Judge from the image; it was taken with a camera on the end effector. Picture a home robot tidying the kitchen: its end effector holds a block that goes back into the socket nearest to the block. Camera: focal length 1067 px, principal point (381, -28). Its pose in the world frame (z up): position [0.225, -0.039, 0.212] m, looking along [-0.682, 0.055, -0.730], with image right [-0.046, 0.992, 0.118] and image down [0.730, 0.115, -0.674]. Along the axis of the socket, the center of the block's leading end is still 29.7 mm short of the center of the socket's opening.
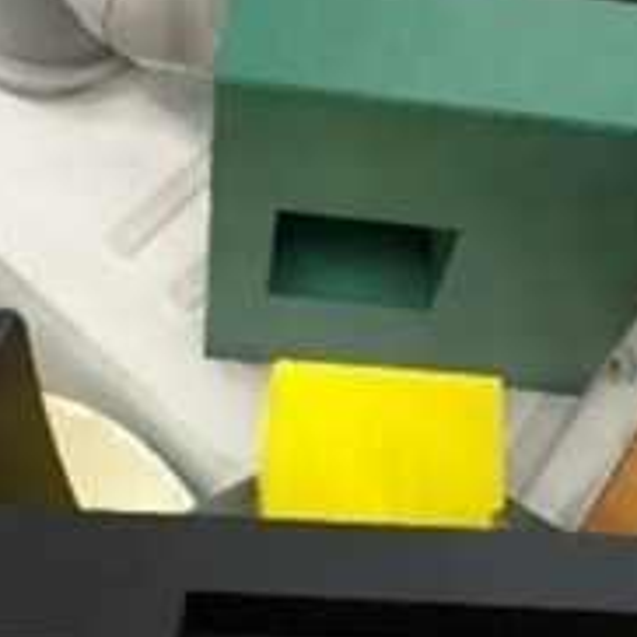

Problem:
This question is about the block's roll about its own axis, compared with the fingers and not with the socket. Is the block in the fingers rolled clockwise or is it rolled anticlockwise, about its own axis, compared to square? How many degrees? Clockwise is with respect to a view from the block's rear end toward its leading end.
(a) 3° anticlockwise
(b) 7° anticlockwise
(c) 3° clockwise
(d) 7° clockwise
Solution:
d
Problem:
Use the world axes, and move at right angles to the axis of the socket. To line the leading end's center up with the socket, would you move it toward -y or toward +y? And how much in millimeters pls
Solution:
2 mm -y
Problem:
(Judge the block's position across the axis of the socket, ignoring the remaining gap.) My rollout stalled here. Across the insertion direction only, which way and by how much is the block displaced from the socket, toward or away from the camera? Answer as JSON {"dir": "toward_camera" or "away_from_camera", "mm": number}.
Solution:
{"dir": "toward_camera", "mm": 20}
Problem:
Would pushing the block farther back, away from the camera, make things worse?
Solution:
No
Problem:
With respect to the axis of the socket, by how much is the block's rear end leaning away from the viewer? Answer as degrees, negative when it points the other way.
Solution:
9
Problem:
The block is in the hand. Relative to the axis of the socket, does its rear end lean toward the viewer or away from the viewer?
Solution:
away
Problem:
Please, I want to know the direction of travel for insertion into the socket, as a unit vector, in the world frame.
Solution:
[-1.00, 0.00, 0.00]
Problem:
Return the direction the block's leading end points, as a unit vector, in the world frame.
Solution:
[-0.99, -0.02, 0.15]
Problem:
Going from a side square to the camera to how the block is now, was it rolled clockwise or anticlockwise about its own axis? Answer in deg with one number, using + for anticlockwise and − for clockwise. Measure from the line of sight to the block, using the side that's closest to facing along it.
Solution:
-8
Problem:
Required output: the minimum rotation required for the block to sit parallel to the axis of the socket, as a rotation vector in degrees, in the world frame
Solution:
[0, -8, -1]
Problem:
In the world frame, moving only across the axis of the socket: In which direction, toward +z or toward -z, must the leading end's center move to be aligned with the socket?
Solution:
-z
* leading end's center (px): (373, 394)
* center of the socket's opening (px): (358, 263)
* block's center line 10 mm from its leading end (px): (370, 473)
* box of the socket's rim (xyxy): [265, 209, 461, 311]
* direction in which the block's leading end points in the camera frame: [0.04, -0.82, 0.57]
